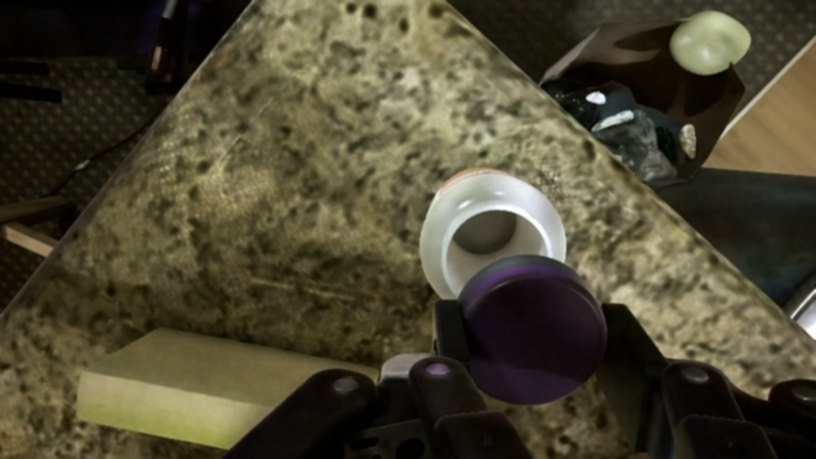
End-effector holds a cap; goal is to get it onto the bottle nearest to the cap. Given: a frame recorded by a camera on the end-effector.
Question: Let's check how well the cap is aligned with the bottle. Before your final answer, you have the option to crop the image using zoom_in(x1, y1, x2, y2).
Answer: zoom_in(400, 129, 730, 459)
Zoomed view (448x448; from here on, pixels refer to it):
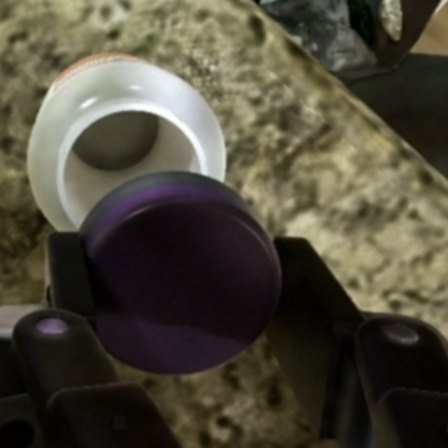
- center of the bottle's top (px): [131, 178]
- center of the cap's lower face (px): [167, 258]
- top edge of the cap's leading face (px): [173, 169]
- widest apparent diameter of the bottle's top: 152 px
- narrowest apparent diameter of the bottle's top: 147 px
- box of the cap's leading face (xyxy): [71, 169, 263, 340]
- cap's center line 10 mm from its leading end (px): [176, 282]
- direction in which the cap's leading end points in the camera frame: [0.00, -0.34, 0.94]
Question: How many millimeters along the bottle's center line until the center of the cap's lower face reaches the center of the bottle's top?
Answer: Unclear when looking along the axis: probably 10 to 30 mm. A look from the side would help.
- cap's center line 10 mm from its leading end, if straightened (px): [173, 272]
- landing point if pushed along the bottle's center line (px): [158, 235]
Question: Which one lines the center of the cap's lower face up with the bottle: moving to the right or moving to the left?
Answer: left
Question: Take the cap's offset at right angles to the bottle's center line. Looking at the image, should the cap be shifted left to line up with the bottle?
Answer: Yes
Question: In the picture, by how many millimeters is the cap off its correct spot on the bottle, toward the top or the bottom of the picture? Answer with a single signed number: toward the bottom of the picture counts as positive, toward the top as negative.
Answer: +13.3 mm
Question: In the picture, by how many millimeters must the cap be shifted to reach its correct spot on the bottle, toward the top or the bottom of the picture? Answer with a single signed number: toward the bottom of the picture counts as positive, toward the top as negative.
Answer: -13.3 mm
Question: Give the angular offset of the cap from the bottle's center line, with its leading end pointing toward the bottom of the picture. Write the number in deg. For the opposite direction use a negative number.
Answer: -12
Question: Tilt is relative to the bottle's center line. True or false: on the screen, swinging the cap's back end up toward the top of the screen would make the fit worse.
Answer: False
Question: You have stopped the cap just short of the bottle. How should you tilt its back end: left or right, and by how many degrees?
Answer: Left, 4°
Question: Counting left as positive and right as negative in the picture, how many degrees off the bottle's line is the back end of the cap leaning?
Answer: -4°
